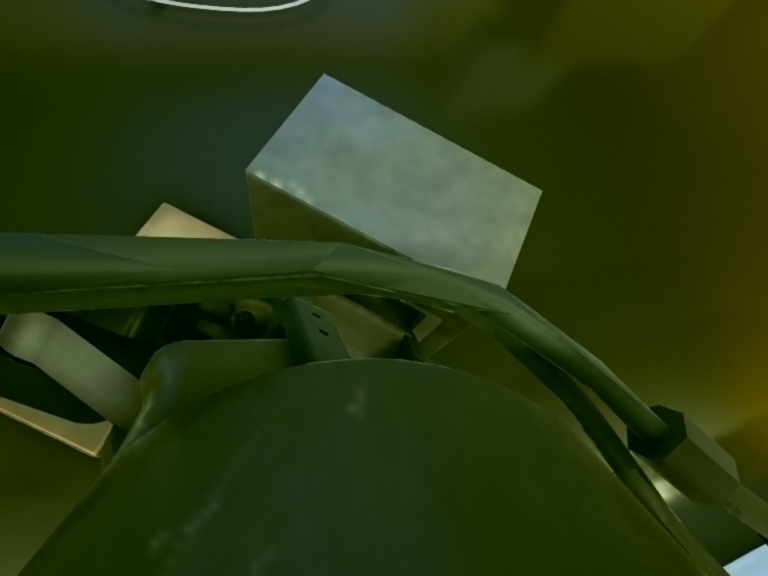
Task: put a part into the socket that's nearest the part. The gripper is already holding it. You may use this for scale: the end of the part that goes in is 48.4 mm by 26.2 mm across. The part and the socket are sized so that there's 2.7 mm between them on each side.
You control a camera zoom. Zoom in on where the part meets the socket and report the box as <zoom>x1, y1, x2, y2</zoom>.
<zoom>250, 190, 470, 410</zoom>
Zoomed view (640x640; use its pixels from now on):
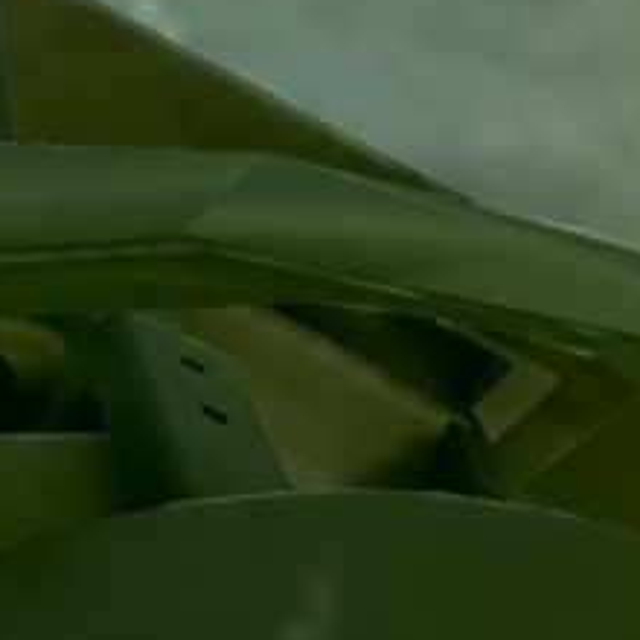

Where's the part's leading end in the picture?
(306, 353)

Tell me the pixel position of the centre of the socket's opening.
(327, 313)

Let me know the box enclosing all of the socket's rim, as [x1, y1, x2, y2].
[166, 183, 515, 424]

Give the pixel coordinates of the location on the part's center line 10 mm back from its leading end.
(274, 414)

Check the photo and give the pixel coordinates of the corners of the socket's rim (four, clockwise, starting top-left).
(175, 183), (515, 364), (458, 424), (166, 269)

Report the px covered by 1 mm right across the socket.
6.6

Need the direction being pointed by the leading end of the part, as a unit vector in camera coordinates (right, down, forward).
[0.42, -0.83, 0.38]

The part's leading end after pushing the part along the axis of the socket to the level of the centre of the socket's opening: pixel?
(337, 295)

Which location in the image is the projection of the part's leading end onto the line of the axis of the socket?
(296, 369)

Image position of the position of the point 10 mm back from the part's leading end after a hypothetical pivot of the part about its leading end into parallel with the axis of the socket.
(273, 413)

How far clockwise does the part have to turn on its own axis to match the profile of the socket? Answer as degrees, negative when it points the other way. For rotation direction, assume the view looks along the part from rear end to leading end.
-11

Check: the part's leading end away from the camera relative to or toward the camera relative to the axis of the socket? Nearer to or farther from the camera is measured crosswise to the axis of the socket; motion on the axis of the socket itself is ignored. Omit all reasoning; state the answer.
toward

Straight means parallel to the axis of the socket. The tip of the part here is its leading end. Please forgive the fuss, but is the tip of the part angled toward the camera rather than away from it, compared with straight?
Yes

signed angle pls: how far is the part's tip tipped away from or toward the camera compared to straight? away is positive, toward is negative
-3°
